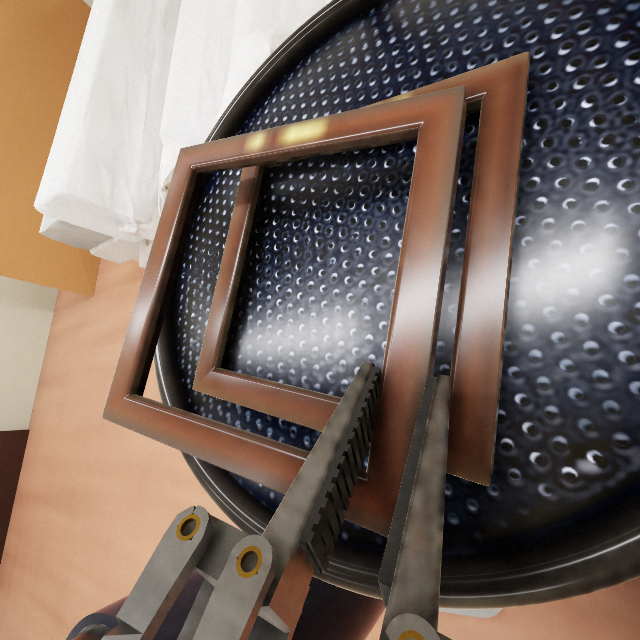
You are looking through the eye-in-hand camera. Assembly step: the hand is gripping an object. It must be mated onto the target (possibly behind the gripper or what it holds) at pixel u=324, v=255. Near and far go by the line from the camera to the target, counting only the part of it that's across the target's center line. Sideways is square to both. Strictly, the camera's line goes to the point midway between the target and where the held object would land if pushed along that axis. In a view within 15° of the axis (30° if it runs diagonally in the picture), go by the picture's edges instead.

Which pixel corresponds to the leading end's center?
x=270, y=287

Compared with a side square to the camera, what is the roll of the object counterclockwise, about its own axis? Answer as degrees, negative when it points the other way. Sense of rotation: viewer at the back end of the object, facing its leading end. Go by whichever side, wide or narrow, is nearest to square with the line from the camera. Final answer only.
21

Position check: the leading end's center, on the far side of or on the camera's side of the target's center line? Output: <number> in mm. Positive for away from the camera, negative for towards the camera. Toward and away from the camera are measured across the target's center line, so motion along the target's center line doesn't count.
11

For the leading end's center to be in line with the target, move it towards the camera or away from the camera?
towards

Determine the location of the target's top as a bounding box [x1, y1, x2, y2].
[190, 47, 532, 489]

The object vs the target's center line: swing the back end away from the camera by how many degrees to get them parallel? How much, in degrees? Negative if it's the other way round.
6

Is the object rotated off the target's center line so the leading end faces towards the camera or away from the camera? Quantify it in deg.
6° away

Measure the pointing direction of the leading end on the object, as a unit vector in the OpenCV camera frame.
[0.42, 0.23, 0.88]

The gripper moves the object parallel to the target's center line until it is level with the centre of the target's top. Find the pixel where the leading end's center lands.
x=285, y=294

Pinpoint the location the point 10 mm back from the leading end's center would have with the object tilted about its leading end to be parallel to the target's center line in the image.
x=257, y=281

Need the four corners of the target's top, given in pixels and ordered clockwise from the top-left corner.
x=247, y=145, x=532, y=47, x=490, y=489, x=190, y=390

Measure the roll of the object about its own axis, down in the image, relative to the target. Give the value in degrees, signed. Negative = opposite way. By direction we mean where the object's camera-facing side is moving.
0

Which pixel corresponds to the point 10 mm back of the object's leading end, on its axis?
x=259, y=281

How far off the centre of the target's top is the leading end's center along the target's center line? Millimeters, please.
14 mm
